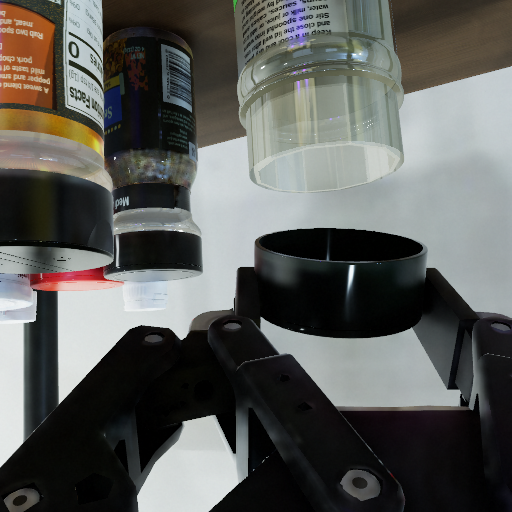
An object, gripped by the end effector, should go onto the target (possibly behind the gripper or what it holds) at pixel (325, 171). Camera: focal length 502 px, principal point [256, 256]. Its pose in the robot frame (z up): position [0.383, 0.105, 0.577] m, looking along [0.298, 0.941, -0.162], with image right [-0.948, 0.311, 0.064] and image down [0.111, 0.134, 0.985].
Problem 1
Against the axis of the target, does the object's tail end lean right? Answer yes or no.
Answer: no

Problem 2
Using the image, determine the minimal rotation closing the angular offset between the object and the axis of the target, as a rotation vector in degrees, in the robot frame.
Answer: [20, -11, 0]

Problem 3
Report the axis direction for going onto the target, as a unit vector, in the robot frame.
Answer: [0.00, 0.00, -1.00]

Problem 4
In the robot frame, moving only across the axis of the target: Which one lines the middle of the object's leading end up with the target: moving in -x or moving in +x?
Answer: +x

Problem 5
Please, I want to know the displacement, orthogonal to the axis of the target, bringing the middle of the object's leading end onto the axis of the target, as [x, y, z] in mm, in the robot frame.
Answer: [2.5, 1.7, 0.0]

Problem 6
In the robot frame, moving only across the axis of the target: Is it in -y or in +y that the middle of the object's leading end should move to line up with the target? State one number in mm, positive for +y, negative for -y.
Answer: 1.7

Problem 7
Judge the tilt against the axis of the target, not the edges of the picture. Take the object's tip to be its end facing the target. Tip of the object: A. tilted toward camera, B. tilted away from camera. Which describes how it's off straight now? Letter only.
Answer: A

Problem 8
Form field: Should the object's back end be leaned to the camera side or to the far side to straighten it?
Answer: The back end should be leaned 21.7° to the camera side.
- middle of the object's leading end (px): [338, 242]
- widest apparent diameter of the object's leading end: 174 px
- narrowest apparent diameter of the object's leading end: 35 px
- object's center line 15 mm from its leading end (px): [336, 287]
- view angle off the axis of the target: 71.8°
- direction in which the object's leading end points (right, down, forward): [0.01, -0.97, -0.23]
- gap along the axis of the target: 24.7 mm
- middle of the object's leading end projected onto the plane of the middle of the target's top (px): [332, 168]
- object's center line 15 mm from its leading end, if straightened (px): [343, 289]
